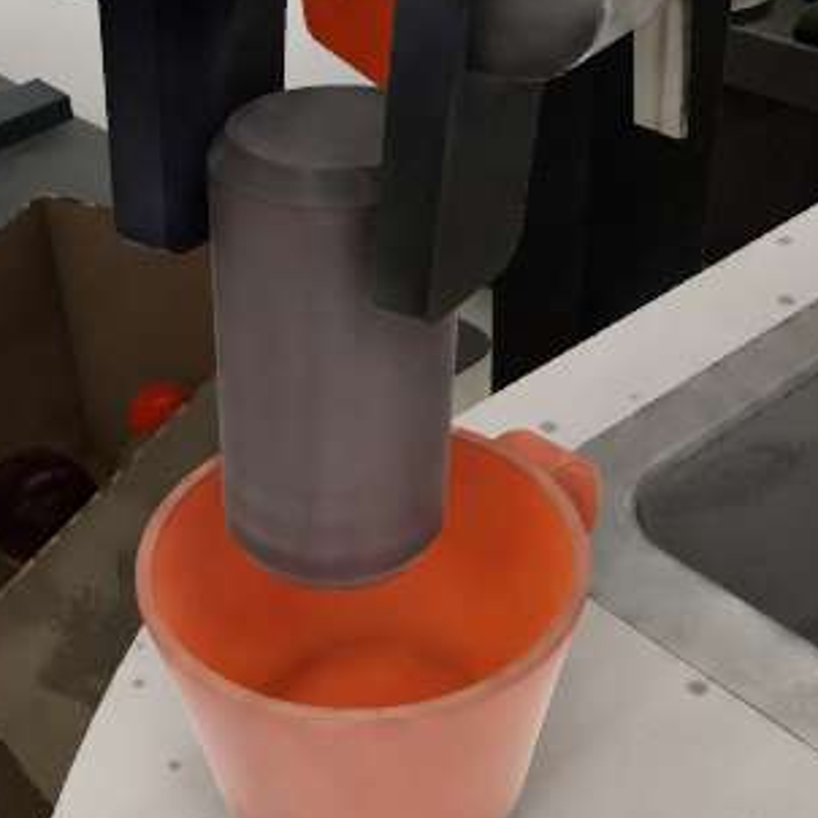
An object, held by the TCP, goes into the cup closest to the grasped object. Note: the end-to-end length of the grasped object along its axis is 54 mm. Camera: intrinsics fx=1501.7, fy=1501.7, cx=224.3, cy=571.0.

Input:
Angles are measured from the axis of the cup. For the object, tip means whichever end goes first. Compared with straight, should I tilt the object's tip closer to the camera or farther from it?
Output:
Farther from the camera.
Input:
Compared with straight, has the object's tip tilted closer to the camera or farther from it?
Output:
Closer to the camera.
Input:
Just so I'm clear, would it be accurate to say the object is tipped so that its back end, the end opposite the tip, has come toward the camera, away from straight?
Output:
No
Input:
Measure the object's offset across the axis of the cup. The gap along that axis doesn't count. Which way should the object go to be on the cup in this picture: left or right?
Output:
right
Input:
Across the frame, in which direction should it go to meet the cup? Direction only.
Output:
right
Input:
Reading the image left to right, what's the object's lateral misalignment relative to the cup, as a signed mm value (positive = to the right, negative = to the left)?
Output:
-3 mm
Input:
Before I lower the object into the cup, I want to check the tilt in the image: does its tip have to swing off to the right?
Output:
Yes
